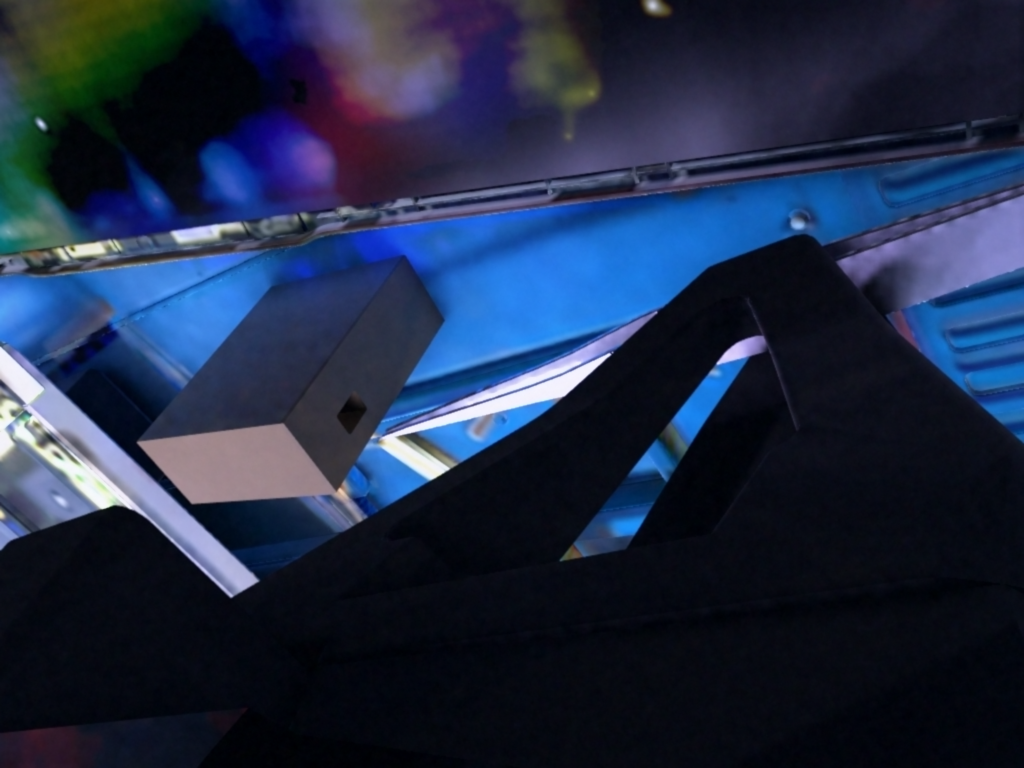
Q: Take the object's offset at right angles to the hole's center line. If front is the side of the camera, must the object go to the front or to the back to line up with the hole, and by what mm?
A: To the front, 7.0 mm.
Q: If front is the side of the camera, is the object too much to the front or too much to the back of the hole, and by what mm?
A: Too much to the back, 7.0 mm.
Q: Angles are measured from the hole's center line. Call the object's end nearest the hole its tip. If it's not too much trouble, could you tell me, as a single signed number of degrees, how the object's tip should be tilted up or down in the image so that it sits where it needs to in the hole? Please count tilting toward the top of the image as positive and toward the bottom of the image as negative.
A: +9°
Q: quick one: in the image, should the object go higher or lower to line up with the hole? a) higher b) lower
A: a
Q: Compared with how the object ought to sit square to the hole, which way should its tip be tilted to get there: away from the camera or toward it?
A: Toward it
